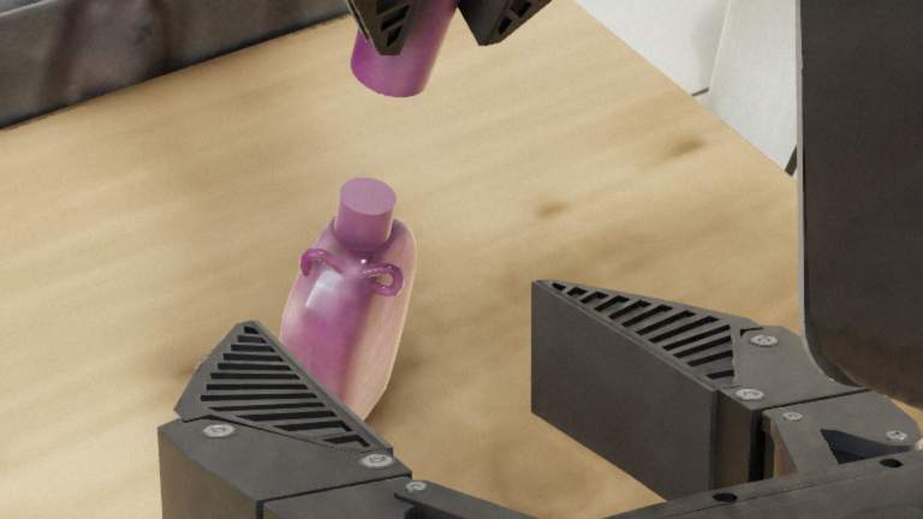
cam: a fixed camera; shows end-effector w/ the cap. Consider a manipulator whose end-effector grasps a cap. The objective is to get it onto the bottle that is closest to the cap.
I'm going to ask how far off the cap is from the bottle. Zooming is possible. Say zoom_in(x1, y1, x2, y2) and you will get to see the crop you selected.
zoom_in(270, 0, 540, 270)
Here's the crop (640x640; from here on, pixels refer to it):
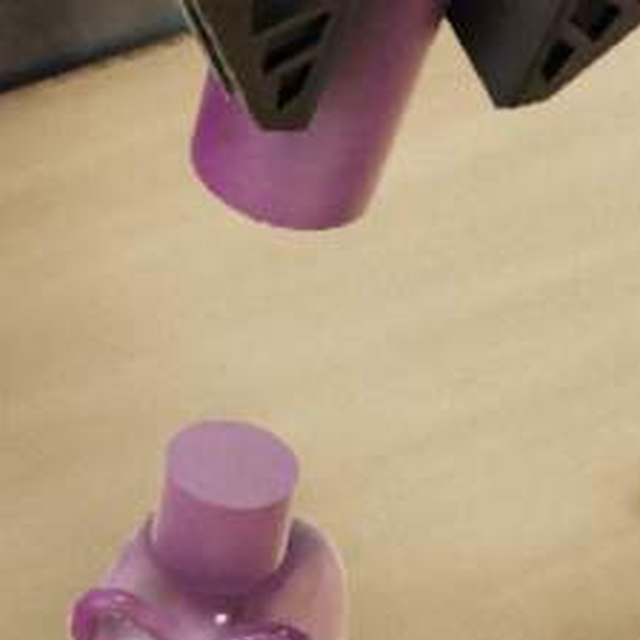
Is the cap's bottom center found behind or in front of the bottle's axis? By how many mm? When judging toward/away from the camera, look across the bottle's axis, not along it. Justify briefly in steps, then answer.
Bottom at [281, 175], bottle at [232, 463]
Gap along the axis ≈ 31.4 mm
Pushed straight on, it lands at [228, 475]
Its miss has a component of 12.0 px toward the viewer
Scale that way ≈ 7.56 px/mm
Offset = 12.0 / 7.56 = 1.6 mm
Answer: In front, 1.6 mm
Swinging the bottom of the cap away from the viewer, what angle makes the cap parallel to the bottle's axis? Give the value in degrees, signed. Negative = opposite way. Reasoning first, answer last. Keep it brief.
If it were straight, the cap would be seen about 54° from end-on
It's seen about 54° from end-on
Its top leans 54 - 54 = 0°
Answer: 0
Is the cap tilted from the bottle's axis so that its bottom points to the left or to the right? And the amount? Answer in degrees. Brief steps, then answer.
Bottom at [281, 175]
10 mm back along its center line: [312, 74]
If it were straight, that would be at [300, 71]
The difference has a component of 12.9 px to the right
At about 12.93 px/mm, that's 12.9 / 12.93 = 1.0 mm
Its top leans asin(1.0 / 10) = 6° that way, so its bottom points to the left
Answer: Left, 6°
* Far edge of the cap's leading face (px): [291, 120]
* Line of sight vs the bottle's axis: 50°
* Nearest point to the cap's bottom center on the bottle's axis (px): [286, 164]
